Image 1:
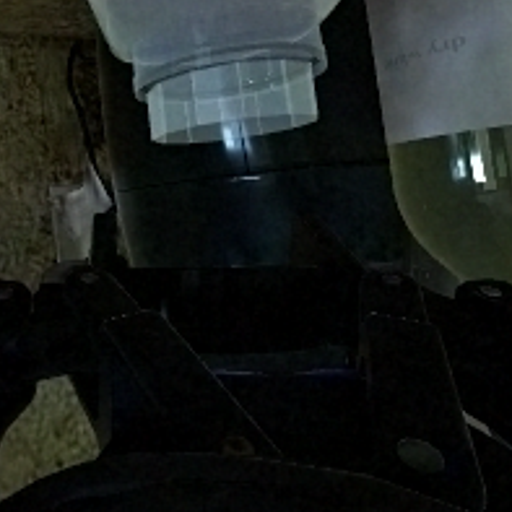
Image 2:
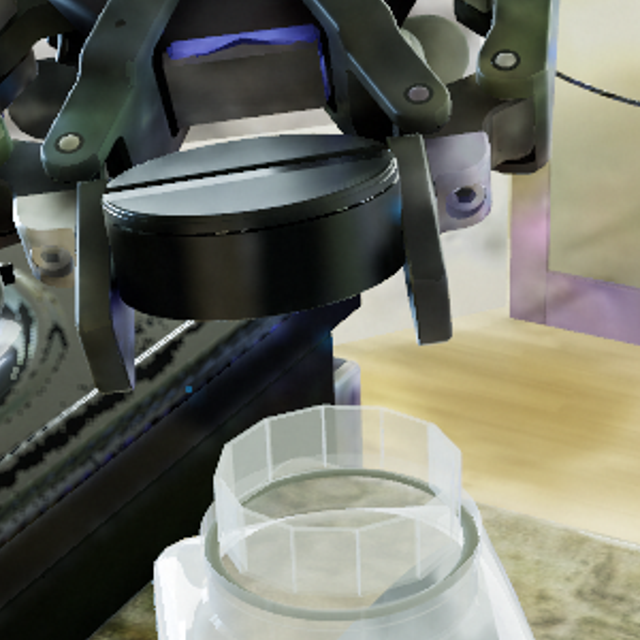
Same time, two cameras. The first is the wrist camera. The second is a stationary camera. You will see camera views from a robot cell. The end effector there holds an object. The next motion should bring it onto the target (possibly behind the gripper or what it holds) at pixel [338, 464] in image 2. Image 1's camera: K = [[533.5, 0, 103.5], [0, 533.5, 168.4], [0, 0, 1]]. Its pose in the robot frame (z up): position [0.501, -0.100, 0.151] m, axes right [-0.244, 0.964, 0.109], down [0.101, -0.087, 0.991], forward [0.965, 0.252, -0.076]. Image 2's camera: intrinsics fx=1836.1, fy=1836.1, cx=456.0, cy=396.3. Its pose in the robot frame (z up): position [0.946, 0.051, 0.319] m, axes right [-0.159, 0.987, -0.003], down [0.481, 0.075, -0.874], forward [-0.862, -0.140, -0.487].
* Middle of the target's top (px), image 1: (233, 130)
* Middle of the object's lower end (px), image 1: (213, 268)
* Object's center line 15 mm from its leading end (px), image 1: (216, 323)
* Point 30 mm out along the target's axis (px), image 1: (246, 230)
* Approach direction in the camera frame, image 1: [-0.11, -0.99, 0.08]
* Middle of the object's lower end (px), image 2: (264, 270)
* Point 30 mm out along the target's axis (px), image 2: (333, 328)
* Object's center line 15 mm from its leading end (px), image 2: (252, 194)
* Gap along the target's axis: 39.0 mm
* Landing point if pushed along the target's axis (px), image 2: (274, 447)
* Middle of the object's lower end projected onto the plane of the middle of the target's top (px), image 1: (196, 131)

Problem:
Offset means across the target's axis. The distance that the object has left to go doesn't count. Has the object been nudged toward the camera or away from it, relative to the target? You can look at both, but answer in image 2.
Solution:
Away from it

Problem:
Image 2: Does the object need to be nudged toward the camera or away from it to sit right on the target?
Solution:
Toward it

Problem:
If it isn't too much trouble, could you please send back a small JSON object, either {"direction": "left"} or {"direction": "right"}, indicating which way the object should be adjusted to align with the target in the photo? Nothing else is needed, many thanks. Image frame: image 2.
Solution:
{"direction": "right"}

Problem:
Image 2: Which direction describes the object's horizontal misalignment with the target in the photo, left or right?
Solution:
Left

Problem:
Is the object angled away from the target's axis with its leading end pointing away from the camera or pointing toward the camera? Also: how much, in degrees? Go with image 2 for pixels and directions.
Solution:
Toward, 7°

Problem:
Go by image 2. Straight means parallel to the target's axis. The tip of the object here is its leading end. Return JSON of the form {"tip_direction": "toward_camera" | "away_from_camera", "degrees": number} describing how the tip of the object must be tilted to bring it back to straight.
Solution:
{"tip_direction": "away_from_camera", "degrees": 7}

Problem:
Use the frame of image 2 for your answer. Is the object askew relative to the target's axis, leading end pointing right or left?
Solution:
Right

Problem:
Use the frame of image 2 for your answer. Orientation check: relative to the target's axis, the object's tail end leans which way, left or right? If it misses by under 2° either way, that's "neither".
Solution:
Left
